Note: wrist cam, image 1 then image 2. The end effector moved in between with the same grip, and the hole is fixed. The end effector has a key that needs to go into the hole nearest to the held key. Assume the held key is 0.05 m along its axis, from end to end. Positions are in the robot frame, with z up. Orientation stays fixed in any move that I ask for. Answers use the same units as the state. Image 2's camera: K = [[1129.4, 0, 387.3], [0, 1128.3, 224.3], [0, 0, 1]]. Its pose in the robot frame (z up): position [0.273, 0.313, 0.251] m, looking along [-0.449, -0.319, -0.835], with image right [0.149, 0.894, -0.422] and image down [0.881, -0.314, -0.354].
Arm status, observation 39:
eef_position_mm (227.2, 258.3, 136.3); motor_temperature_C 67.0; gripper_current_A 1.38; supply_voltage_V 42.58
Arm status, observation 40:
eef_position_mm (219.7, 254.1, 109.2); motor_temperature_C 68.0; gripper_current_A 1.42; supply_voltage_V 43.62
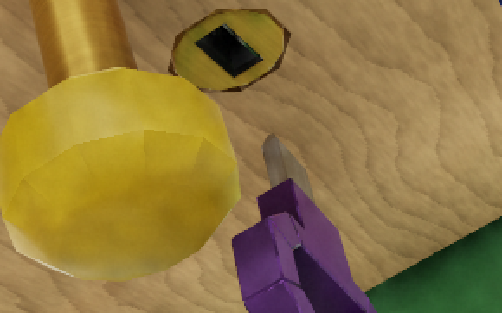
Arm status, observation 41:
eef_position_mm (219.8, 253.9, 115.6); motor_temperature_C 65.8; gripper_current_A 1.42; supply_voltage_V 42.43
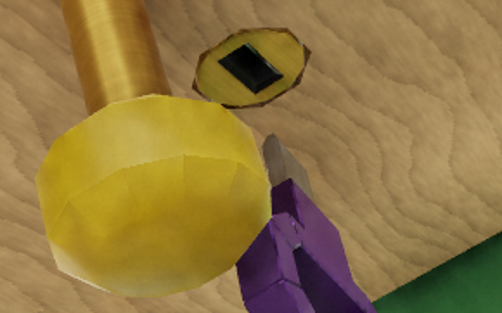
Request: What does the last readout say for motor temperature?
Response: 65.8 C
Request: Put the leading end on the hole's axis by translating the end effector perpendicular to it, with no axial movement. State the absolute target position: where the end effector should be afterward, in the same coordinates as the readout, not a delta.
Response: (219.9, 253.6, 115.5)
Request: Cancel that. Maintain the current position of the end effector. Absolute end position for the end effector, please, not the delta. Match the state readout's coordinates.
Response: (219.8, 253.9, 115.6)
